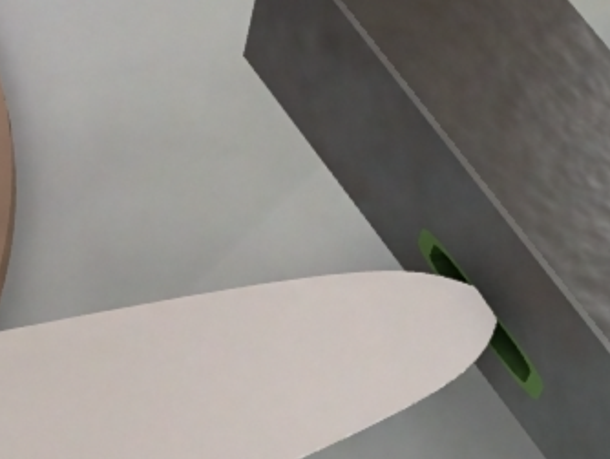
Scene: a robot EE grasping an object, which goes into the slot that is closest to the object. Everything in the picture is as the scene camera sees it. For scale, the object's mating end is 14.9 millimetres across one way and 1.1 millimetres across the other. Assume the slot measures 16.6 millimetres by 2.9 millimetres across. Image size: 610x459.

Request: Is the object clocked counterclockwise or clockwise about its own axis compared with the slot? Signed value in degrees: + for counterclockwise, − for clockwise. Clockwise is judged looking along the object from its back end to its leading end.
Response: -8

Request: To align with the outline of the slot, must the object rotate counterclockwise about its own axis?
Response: yes

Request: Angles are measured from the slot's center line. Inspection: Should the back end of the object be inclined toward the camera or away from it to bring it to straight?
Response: The back end should be inclined 2° away from the camera.

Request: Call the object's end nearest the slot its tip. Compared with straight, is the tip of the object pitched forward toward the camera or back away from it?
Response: The tip is pitched back away from the camera.

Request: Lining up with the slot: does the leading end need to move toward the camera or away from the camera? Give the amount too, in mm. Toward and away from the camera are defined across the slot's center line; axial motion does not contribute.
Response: away, 3.8 mm

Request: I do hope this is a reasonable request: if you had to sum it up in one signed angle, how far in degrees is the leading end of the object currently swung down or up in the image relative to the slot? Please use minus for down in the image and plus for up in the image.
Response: +2°

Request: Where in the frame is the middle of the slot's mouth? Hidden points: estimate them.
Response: (479, 312)

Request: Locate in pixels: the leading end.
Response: (483, 305)

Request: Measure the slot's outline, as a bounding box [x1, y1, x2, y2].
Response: [429, 244, 530, 382]

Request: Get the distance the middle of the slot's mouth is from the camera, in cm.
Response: 13.8 cm

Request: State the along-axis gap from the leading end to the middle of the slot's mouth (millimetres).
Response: 1.9 mm

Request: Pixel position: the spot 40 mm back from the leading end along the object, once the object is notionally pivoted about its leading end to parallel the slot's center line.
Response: (37, 415)

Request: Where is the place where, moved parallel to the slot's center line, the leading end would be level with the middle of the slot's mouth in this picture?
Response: (500, 301)
